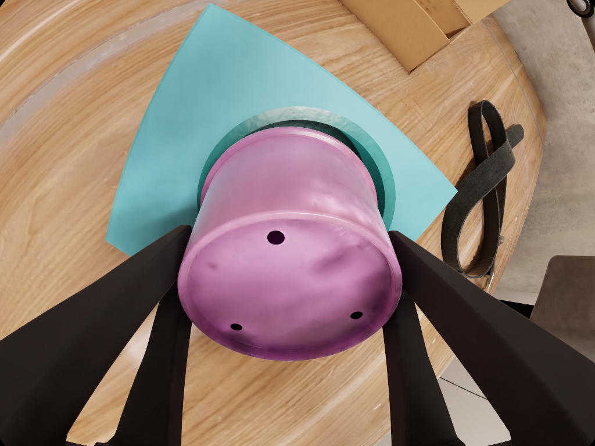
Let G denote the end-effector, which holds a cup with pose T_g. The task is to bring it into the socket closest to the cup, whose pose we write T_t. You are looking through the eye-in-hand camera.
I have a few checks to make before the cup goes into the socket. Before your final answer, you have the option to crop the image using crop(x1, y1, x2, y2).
crop(120, 40, 430, 350)
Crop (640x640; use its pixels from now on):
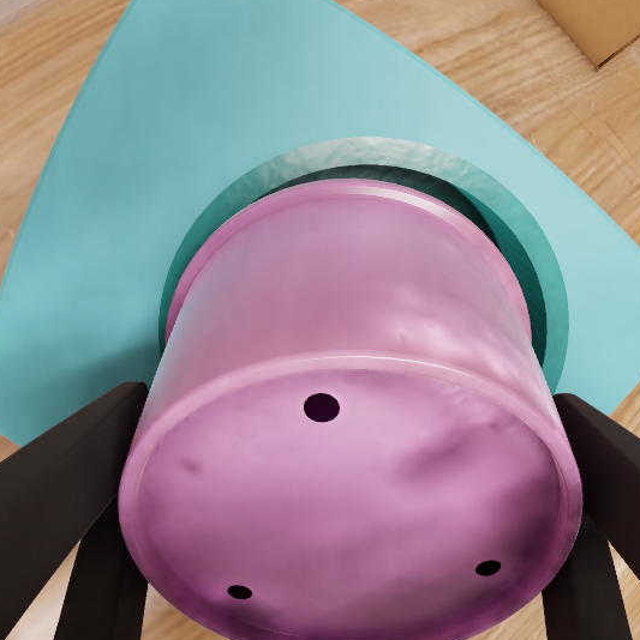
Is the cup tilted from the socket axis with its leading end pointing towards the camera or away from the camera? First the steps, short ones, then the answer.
If it were straight, the cup would be seen about 26° from end-on
It's seen about 30° from end-on
Its back end leans 30 - 26 = 4° away from the camera, so its leading end points towards the camera
So: towards
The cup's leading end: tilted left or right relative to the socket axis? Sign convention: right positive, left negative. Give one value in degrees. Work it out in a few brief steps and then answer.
Leading end at (348, 360)
30 mm back along its center line: (350, 488)
If it were straight, that would be at (353, 472)
The difference has a component of 4.6 px left
At about 8.53 px/mm, that's 4.6 / 8.53 = 0.5 mm
Its back end leans asin(0.5 / 30) = 1° that way, so its leading end points right
So: 1
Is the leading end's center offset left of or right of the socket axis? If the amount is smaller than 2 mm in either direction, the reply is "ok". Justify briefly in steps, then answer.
Leading end at (348, 360), socket at (367, 356)
Gap along the axis ≈ 3.9 mm
Pushed straight in, it lands at (348, 350)
Its miss has a component of 18.5 px left
Scale that way ≈ 5.79 px/mm
Offset = 18.5 / 5.79 = 3.2 mm
So: left
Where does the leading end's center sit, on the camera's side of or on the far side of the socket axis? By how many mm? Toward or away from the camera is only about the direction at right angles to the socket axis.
camera's side, 1.4 mm
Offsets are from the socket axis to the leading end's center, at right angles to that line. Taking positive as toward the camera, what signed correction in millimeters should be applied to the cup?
-1.4 mm
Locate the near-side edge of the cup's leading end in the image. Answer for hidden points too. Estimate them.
(332, 178)
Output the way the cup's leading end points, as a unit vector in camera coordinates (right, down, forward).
[-0.03, -0.53, 0.84]
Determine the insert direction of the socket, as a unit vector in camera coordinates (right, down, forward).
[-0.05, -0.46, 0.89]
